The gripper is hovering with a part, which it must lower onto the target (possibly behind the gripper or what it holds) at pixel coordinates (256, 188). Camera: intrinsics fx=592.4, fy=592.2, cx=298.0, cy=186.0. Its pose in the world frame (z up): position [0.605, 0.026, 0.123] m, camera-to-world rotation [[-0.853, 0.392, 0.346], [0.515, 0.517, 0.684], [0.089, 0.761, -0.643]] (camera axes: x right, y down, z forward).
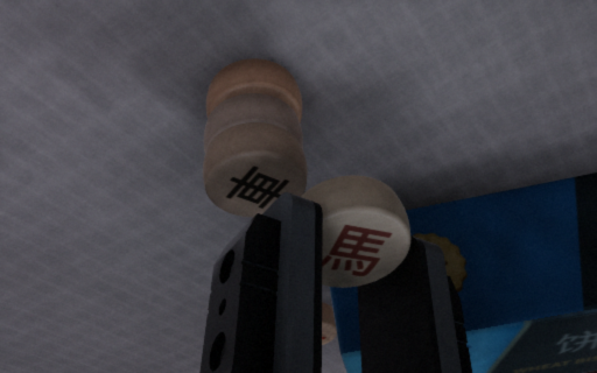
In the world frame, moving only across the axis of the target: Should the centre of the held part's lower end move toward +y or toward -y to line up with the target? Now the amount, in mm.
4.7 mm -y
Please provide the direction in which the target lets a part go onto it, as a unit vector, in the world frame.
[0.00, 0.00, -1.00]
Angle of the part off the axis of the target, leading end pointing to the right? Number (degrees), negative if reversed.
-1
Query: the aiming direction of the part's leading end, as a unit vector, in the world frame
[0.08, 0.11, -0.99]
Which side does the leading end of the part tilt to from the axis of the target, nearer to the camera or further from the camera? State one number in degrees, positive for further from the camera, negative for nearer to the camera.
+8
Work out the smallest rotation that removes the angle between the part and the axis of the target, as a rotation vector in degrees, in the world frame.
[-6, 5, 0]
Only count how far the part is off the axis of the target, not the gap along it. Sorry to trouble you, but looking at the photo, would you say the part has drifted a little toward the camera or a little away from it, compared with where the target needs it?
toward
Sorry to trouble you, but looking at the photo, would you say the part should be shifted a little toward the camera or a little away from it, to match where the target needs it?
away
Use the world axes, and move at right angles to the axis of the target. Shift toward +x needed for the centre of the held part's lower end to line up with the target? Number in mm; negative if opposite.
+19.2
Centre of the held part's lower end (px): (344, 215)
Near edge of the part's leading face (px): (342, 173)
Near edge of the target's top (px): (249, 152)
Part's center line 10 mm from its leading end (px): (352, 250)
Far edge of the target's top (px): (262, 218)
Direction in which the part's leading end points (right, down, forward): [-0.10, -0.67, 0.74]
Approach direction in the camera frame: [-0.09, -0.76, 0.64]
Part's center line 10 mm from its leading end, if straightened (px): (351, 254)
